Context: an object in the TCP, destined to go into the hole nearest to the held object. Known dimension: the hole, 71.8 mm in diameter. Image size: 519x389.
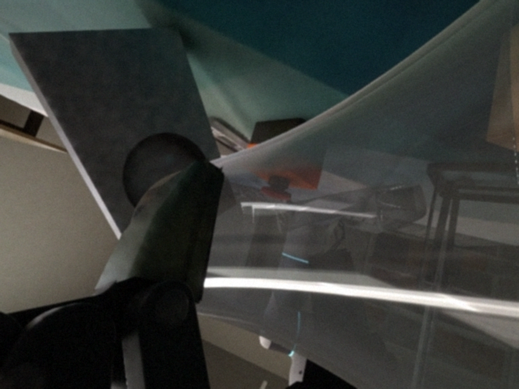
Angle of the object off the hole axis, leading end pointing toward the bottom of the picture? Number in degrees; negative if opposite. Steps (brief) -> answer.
Leading end at [197, 235]
50 mm back along its center line: [264, 234]
If it were straight, that would be at [260, 261]
The difference has a component of 27.8 px toward the top of the picture
At about 2.54 px/mm, that's 27.8 / 2.54 = 10.9 mm
Its tail end leans asin(10.9 / 50) = 13° that way, so its leading end points toward the bottom of the picture
=> +13

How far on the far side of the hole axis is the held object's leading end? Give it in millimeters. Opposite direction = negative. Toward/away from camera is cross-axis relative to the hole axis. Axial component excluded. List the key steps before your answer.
Leading end at [197, 235], hole at [171, 178]
Gap along the axis ≈ 75.2 mm
Pushed straight in, it lands at [149, 214]
Its miss has a component of 11.5 px to the near side
Scale that way ≈ 1.26 px/mm
Offset = 11.5 / 1.26 = 9.1 mm
=> -9.1

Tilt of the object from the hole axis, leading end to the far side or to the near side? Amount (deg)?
0°

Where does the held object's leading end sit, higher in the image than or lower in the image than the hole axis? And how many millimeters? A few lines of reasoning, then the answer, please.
Leading end at [197, 235], hole at [171, 178]
Gap along the axis ≈ 75.2 mm
Pushed straight in, it lands at [149, 214]
Its miss has a component of 40.6 px toward the bottom of the picture
Scale that way ≈ 1.27 px/mm
Offset = 40.6 / 1.27 = 32.0 mm
=> Lower, 32.0 mm

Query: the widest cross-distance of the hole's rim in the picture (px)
90 px

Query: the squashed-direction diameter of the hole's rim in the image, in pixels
88 px

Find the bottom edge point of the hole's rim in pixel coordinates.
[159, 221]

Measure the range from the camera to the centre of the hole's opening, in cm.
20.9 cm

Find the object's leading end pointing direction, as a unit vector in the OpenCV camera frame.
[-0.72, 0.12, 0.69]

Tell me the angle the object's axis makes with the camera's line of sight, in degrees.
32°
